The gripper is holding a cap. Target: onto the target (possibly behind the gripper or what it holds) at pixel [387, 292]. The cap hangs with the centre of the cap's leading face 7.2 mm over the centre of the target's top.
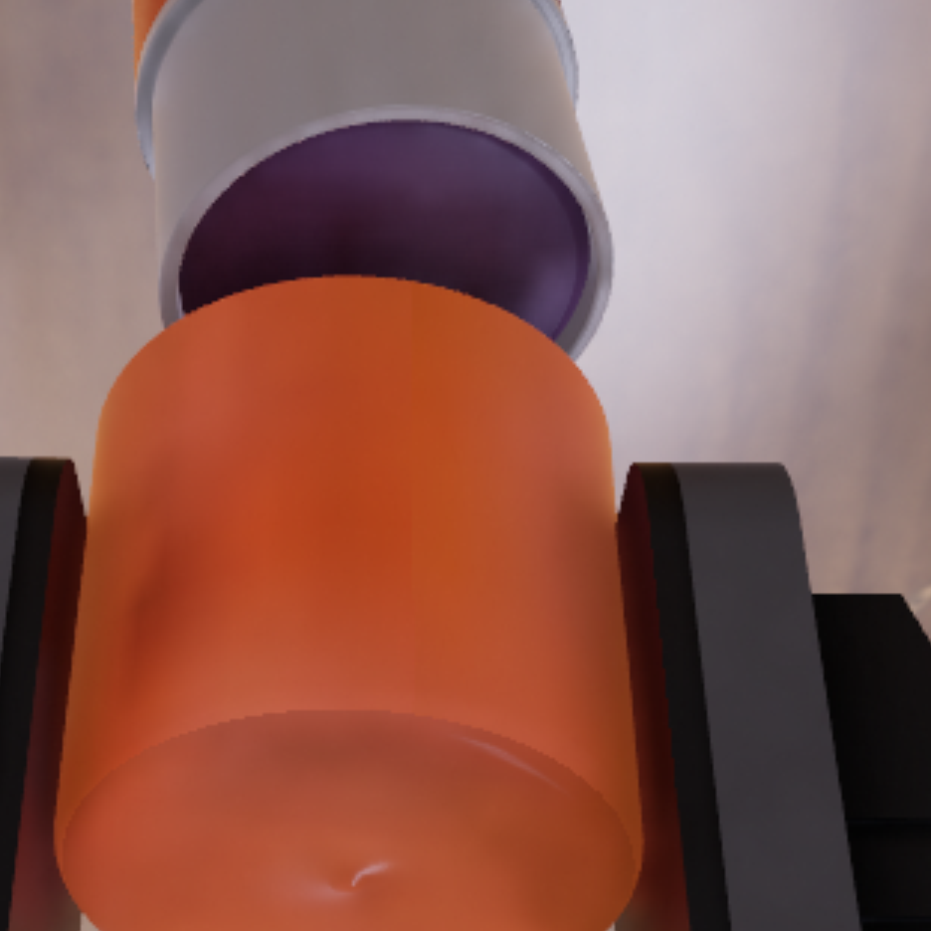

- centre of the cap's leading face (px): (352, 458)
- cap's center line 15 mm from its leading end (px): (349, 696)
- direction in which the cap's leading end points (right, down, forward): [0.03, -0.68, 0.74]
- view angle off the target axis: 41.4 deg
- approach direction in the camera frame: [-0.07, -0.63, 0.77]
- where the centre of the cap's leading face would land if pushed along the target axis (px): (340, 365)
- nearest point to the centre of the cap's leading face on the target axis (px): (402, 384)
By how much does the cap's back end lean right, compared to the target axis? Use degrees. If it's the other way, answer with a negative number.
-6.2
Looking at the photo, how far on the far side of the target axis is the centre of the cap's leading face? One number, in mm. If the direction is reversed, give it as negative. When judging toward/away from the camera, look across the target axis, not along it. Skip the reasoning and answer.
4.9
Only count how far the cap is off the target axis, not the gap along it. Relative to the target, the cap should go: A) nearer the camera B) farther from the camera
A
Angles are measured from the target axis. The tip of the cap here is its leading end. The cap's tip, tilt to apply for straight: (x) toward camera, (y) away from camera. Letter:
y
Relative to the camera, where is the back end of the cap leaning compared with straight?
Away from the camera
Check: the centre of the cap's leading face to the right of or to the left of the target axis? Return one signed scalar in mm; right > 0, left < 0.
-3.2
